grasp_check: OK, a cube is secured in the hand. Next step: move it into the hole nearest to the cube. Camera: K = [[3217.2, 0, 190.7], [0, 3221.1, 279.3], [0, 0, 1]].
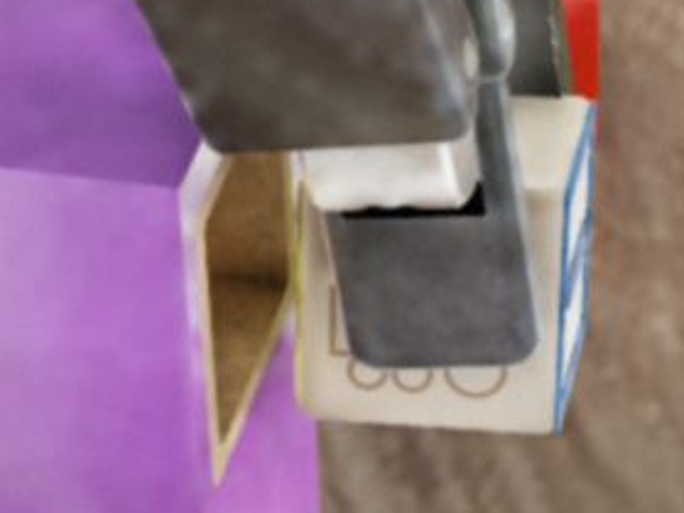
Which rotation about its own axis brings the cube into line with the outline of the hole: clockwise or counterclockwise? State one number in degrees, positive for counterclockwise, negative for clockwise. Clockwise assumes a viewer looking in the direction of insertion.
14

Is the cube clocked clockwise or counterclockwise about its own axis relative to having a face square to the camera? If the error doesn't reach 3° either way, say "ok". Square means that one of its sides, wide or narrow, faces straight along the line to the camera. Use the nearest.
counterclockwise

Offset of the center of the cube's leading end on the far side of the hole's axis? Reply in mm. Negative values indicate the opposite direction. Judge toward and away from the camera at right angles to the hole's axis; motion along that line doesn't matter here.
18.6

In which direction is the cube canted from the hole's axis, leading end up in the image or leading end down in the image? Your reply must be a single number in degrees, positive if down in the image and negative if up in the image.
2

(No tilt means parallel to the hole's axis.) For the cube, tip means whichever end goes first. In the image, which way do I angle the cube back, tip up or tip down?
Tip up

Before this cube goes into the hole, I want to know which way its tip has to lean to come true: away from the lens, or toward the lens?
Away from the lens

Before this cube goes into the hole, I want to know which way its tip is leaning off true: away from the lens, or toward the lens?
Toward the lens
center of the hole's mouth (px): x=248, y=256
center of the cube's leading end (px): x=317, y=248
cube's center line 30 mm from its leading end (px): x=574, y=269
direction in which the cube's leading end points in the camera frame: [-0.98, -0.08, 0.20]
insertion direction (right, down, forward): [-0.96, -0.12, 0.26]
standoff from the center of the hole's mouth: 3.5 mm
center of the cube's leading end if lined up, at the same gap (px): x=279, y=260
